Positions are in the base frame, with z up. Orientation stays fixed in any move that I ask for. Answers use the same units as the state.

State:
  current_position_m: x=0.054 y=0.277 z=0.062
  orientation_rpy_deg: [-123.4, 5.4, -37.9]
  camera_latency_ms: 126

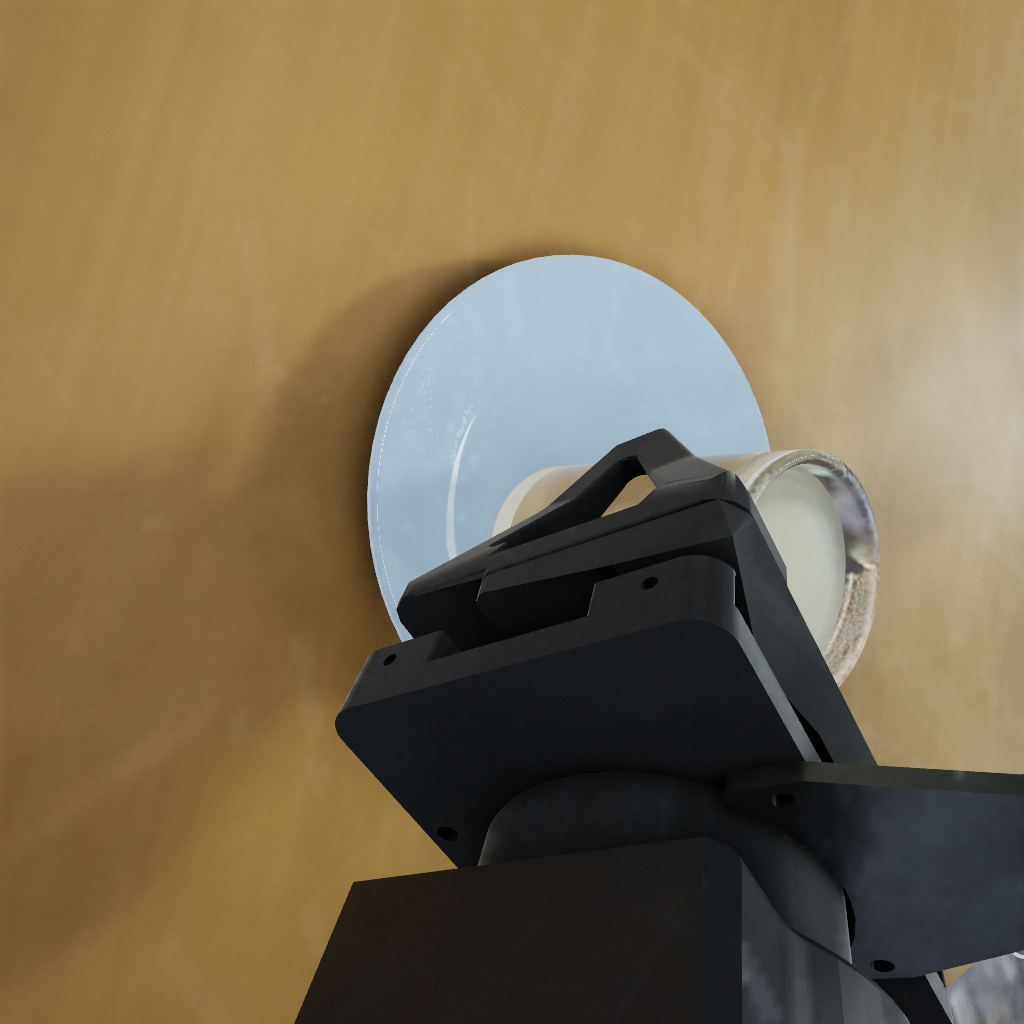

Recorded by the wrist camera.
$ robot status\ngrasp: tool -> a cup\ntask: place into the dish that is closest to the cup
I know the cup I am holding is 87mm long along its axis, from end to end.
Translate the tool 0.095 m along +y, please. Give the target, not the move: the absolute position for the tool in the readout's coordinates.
x=0.054 y=0.372 z=0.062
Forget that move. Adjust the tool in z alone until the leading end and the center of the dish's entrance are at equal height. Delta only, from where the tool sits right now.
x=0.000 y=0.000 z=-0.003
